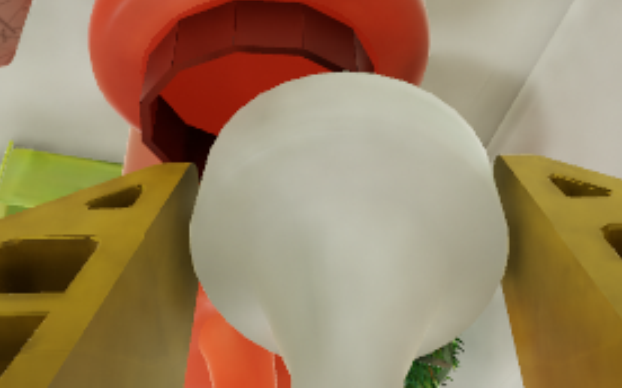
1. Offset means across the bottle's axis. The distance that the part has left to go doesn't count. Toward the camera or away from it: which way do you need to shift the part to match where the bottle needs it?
Toward
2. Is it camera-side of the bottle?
No.
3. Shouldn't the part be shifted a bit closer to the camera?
Yes
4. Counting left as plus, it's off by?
-12.1 mm
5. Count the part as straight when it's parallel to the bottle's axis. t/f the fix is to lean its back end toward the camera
false
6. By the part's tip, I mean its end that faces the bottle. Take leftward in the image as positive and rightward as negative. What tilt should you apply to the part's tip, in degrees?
5°
